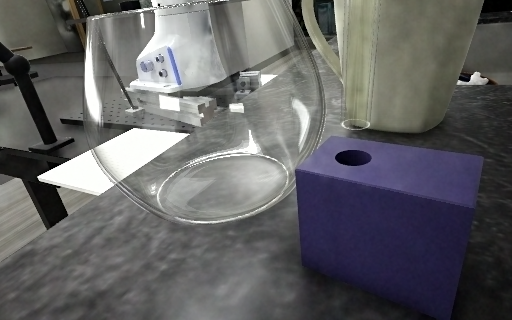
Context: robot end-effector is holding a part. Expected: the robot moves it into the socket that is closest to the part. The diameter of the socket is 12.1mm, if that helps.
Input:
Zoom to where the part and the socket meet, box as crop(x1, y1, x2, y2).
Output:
crop(270, 20, 470, 220)
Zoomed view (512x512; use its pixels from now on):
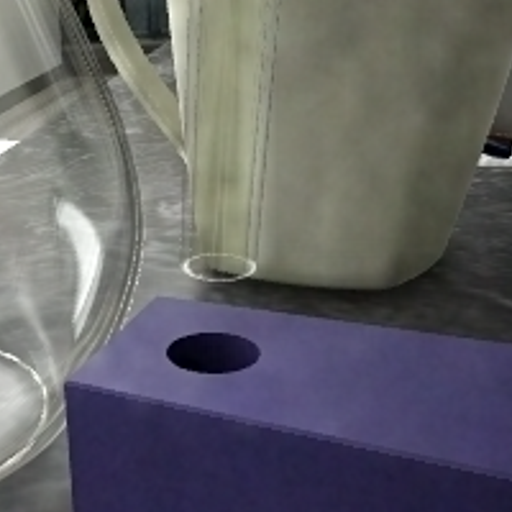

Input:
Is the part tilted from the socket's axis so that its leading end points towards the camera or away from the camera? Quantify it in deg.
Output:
3° away

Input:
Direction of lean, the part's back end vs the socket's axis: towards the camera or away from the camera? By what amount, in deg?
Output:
3° towards

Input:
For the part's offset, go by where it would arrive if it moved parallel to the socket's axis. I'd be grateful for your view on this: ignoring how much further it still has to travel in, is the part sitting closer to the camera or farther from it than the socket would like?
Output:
farther

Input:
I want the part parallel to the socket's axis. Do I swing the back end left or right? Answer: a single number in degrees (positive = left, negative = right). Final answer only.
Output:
2

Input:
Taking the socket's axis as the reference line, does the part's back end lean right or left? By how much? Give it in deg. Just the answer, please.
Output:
2° right

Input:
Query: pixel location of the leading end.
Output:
(217, 267)

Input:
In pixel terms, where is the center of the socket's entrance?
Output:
(212, 352)

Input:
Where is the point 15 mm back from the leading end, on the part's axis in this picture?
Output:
(224, 160)

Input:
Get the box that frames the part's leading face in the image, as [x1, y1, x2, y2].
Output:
[179, 252, 256, 282]

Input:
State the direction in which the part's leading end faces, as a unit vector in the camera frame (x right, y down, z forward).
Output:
[0.10, 0.86, 0.50]

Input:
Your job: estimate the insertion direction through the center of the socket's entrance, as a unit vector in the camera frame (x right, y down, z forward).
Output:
[0.12, 0.89, 0.45]

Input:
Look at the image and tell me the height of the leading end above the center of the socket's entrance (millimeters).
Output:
8.7

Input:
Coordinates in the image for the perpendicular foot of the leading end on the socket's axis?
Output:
(213, 292)

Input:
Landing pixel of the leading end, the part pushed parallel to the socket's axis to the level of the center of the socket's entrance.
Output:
(216, 324)
